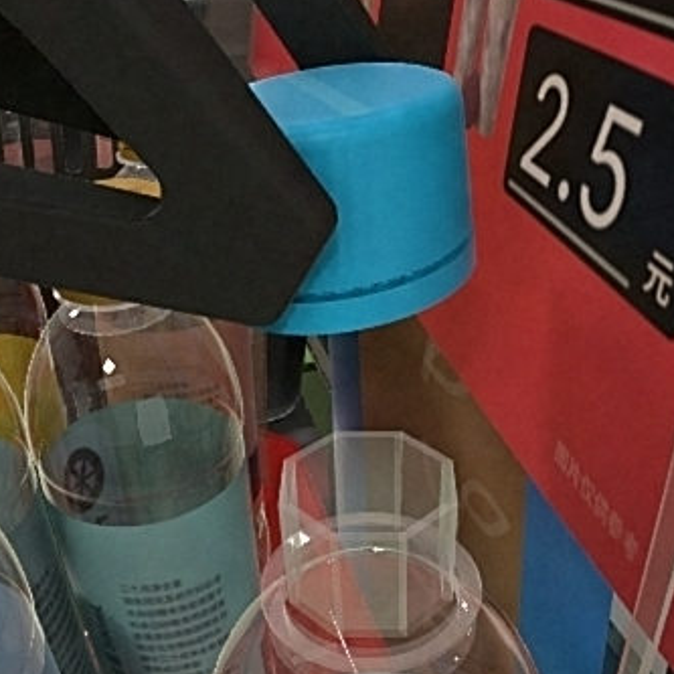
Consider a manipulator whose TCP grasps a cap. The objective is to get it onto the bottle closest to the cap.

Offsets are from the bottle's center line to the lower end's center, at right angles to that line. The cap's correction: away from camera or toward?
Toward the camera.

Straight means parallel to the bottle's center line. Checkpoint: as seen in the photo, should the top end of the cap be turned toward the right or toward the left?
right

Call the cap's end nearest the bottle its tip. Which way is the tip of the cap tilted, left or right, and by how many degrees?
Right, 9 degrees

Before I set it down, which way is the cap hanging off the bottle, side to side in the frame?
Left
